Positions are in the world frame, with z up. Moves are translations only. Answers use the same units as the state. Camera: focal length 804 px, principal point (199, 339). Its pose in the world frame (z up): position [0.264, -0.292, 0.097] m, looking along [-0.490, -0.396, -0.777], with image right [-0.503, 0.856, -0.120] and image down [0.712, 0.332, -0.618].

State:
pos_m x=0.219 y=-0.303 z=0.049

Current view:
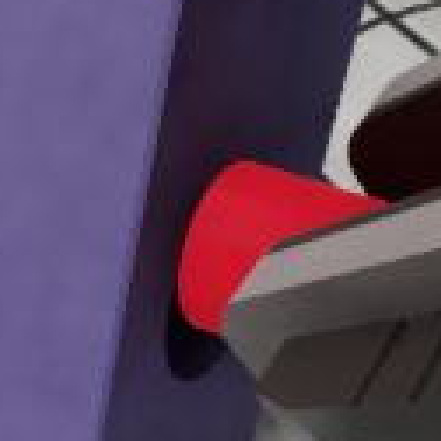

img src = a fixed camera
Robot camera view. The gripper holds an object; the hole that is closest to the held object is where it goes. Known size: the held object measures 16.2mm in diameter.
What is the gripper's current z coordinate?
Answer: 0.049 m
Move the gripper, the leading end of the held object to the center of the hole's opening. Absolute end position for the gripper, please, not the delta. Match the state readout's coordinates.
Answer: x=0.219 y=-0.304 z=0.042
